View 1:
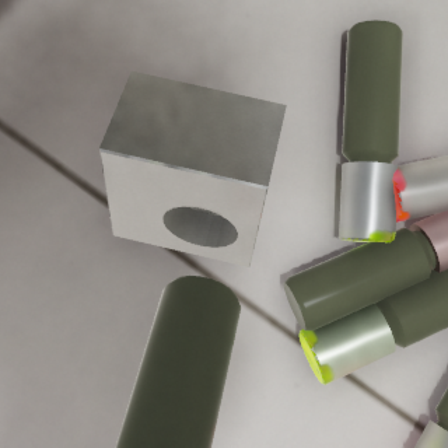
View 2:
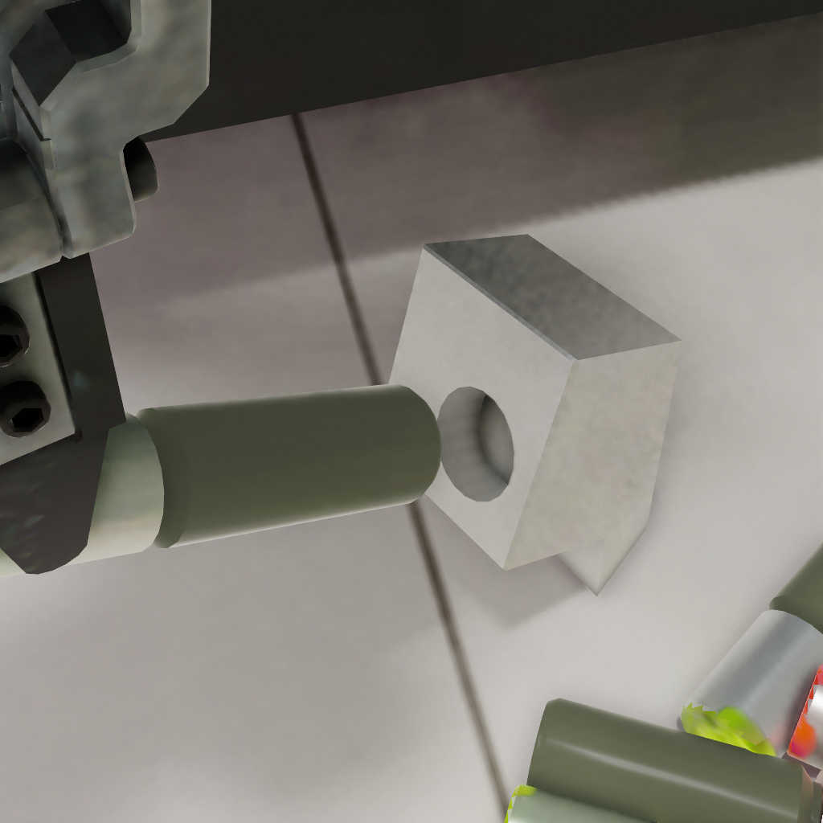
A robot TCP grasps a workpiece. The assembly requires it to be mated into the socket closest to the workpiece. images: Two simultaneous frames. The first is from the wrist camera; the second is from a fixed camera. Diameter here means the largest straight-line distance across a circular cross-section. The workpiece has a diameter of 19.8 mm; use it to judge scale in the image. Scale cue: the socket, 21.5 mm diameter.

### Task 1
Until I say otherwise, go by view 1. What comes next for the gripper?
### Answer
Tilt the workpiece's tail end 5° farther from the camera, pivoting on its leading end. Shift the workpiece 5.5 mm left and 10.0 mm farther from the camera. Then slide it straight in.
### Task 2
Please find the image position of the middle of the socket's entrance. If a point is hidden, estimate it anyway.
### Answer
(200, 227)
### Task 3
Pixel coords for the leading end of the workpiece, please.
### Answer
(203, 294)
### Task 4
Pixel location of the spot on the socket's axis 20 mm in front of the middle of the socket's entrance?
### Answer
(181, 292)
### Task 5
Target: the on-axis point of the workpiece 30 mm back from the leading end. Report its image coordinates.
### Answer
(172, 413)
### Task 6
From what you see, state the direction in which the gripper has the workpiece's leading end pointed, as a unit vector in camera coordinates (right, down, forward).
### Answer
[0.19, -0.76, 0.63]
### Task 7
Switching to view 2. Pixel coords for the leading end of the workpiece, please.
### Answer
(406, 442)
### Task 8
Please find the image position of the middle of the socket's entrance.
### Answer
(473, 444)
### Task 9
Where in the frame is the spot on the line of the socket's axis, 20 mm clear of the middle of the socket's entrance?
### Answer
(387, 464)
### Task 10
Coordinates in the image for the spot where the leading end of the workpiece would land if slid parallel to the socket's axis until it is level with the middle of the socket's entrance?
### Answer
(508, 419)
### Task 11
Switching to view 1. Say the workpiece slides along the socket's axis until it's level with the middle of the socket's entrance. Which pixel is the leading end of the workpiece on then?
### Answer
(224, 216)
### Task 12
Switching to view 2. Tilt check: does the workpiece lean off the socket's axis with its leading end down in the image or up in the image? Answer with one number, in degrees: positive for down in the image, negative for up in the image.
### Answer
+3
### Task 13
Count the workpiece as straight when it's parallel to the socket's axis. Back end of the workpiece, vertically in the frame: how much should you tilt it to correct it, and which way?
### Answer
3°, down
